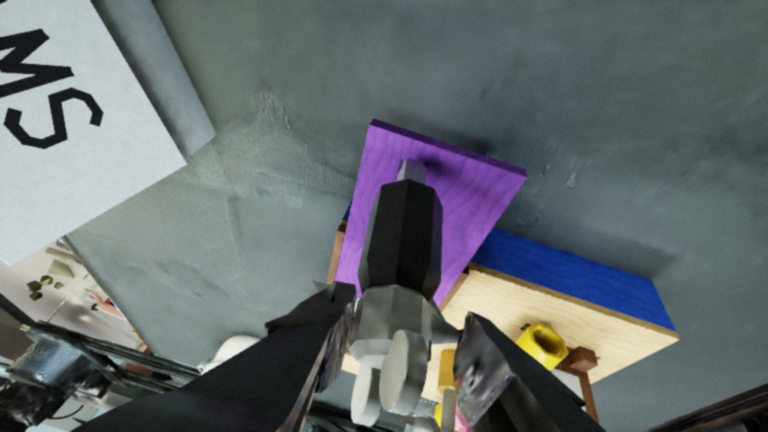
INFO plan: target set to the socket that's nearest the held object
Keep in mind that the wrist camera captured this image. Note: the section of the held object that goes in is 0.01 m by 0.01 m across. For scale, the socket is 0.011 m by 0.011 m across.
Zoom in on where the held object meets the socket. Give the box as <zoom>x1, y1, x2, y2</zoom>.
<zoom>350, 110, 480, 240</zoom>
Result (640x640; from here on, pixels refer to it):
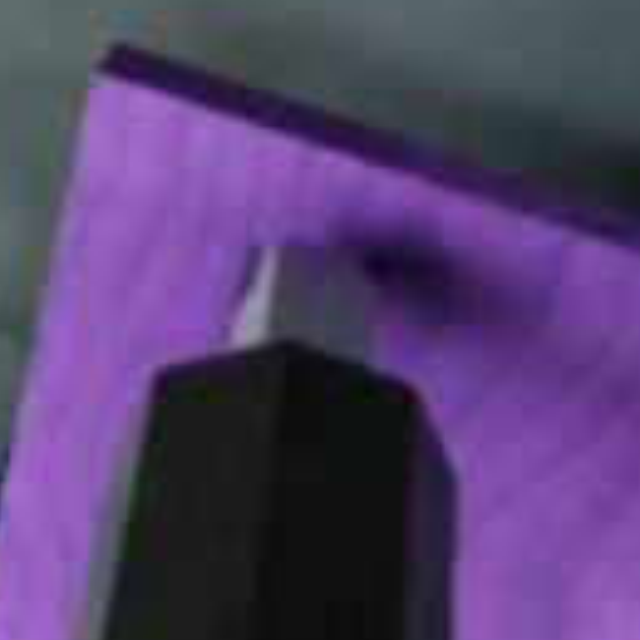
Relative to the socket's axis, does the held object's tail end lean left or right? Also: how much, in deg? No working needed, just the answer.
right, 6 degrees
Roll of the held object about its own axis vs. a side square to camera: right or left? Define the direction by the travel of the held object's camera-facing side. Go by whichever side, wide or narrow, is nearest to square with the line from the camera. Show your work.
Across its leading end, its midline runs from [267, 258] to [348, 290]
Square to the camera, that would run from [263, 269] to [352, 279]
So it's rolled about 19° right
Answer: right
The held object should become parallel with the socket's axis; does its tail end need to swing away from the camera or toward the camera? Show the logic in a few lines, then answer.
Leading end at [307, 274]
30 mm back along its center line: [276, 518]
If it were straight, that would be at [246, 481]
The difference has a component of 30.3 px away from the camera
At about 9.51 px/mm, that's 30.3 / 9.51 = 3.2 mm
Its tail end leans asin(3.2 / 30) = 6° that way, so its leading end points toward the camera
Answer: toward
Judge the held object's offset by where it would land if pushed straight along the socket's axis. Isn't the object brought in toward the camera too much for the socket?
Yes
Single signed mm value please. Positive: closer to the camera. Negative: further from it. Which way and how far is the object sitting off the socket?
7.4
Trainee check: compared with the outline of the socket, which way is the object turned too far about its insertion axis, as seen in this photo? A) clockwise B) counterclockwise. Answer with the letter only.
A
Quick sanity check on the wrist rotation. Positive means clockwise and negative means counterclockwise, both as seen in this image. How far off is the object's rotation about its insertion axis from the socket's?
8°
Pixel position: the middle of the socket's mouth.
[298, 315]
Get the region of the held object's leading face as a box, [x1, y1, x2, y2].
[250, 227, 367, 320]
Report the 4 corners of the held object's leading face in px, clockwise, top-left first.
[284, 227], [367, 259], [329, 320], [250, 289]
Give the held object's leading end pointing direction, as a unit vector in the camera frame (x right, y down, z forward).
[0.14, -0.75, 0.65]
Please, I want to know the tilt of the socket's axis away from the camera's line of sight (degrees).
35 degrees
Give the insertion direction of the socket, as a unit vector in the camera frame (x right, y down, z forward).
[0.22, -0.65, 0.73]
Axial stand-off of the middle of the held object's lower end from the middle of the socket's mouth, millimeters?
3.9 mm
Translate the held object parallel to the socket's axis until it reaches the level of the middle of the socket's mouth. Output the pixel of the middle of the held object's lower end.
[314, 252]
